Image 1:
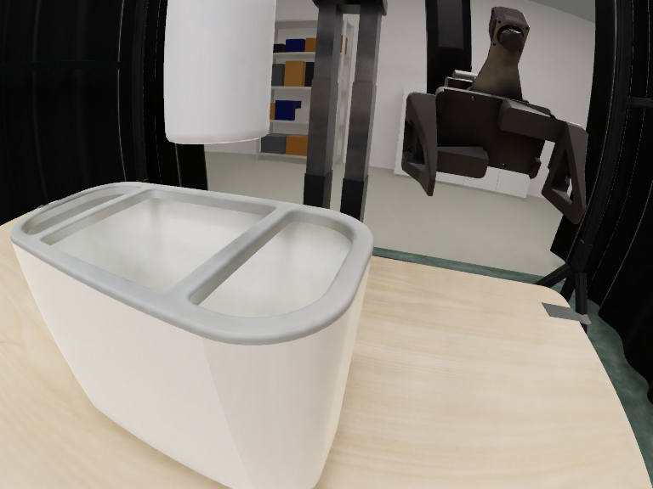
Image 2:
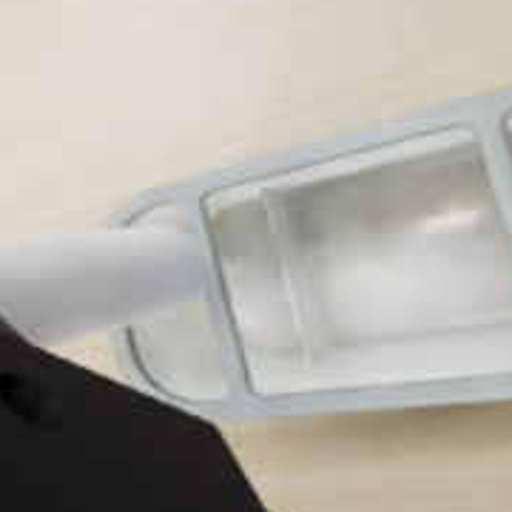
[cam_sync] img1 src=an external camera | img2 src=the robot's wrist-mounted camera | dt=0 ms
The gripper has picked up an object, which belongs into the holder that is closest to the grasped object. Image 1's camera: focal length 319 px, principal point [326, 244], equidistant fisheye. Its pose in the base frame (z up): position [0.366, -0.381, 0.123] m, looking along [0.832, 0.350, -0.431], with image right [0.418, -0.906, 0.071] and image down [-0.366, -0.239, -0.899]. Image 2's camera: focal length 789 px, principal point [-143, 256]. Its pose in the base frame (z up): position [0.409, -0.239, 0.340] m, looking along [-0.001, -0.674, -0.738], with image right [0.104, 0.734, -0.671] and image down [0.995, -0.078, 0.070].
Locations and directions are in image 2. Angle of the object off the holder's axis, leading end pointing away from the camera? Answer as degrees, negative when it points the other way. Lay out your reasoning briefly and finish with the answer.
Leading end at [163, 268]
50 mm back along its center line: [84, 283]
If it were straight, that would be at [83, 285]
The difference has a component of 1.6 px nearer to the camera
At about 3.85 px/mm, that's 1.6 / 3.85 = 0.4 mm
Its back end leans asin(0.4 / 50) = 0° that way
=> 0
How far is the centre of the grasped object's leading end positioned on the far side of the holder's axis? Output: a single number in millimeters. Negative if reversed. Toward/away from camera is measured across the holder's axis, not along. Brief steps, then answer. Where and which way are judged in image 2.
Image 2: leading end at [163, 268], holder at [161, 307]
Image 1: leading end at [217, 137], holder at [295, 249]
Let g be the gap along the axis, d the offset away from image 2's camera, and s the offset downward in image 2
s ≈ -11.2 mm
In image 2 it looks -4.1 mm out along the axis: 0.38 g + 0.92 d + 0.05 s = -4.1
In image 1 it looks 25.6 mm out along the axis: 0.89 g - 0.13 d + 0.43 s = 25.6
Solving: g = 31.7 mm, d = -16.9 mm
=> -16.9
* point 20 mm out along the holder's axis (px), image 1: [297, 180]
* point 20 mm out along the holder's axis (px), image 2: [136, 314]
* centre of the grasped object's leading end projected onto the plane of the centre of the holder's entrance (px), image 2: [201, 260]
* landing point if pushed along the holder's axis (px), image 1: [222, 256]
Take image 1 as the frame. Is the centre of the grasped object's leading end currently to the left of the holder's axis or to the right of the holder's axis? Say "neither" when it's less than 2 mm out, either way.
left
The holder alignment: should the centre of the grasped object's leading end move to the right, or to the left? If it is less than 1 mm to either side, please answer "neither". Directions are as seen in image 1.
right
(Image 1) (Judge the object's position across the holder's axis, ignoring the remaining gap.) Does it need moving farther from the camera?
Yes.
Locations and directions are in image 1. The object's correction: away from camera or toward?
Away from the camera.
